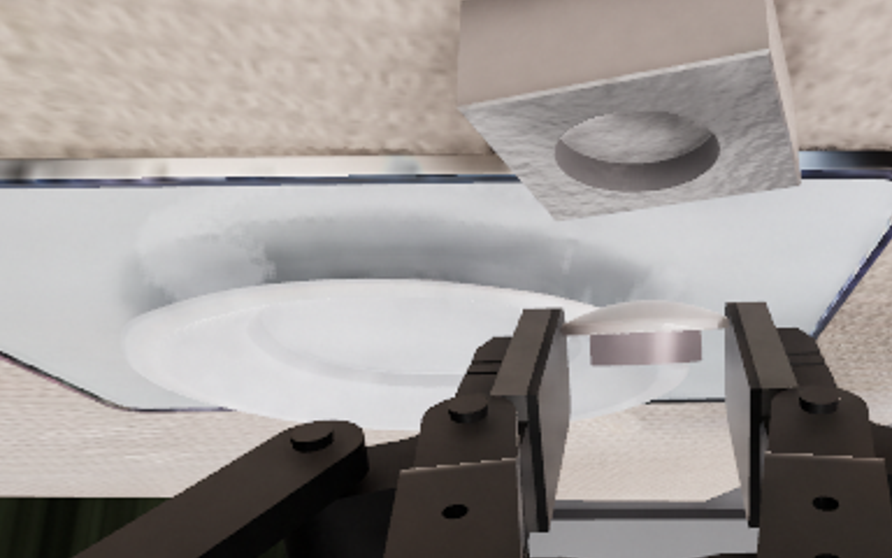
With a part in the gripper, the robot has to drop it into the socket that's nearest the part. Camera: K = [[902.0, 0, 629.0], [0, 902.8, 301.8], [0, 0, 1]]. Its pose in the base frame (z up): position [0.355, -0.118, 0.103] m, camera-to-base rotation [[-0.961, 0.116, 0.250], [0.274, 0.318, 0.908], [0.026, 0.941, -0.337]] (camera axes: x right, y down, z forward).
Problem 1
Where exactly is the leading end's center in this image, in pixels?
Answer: [643, 300]

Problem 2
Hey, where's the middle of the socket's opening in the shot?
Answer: [637, 154]

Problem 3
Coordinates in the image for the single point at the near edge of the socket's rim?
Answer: [635, 110]

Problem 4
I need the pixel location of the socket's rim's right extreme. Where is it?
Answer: [719, 152]

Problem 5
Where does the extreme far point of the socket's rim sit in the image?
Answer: [638, 192]

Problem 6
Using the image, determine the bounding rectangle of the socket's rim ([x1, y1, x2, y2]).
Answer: [554, 110, 719, 192]

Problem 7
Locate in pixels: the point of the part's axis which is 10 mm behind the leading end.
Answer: [646, 358]

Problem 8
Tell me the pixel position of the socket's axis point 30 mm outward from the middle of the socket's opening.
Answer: [642, 309]

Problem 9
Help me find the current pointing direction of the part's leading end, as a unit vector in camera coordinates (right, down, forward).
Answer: [-0.05, -1.00, 0.04]

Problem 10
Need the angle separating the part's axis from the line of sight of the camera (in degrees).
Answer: 88°

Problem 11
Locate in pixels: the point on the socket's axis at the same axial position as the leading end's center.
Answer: [641, 301]

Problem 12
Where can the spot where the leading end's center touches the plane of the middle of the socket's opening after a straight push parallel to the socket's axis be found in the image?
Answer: [638, 153]

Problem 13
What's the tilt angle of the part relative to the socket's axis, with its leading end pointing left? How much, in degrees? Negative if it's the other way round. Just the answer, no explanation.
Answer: +1

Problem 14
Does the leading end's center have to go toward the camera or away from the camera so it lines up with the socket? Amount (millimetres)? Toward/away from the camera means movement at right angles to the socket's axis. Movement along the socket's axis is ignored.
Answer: away, 0.6 mm

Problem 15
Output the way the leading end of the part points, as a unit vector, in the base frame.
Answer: [-0.06, -0.29, -0.95]

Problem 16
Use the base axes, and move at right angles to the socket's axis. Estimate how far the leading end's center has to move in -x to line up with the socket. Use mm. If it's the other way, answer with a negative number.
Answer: -0.5

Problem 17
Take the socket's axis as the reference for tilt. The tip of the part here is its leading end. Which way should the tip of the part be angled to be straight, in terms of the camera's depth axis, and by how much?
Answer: Away from the camera, 17°

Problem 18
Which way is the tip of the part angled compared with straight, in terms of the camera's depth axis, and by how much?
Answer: Toward the camera, 17°

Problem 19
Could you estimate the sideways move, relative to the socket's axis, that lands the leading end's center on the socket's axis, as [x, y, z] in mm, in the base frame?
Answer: [0.5, 0.5, 0.0]

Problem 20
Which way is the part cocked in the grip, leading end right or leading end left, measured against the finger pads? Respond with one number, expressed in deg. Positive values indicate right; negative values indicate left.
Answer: -1

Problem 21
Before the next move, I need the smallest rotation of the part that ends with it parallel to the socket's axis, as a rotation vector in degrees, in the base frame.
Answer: [17, -4, 0]
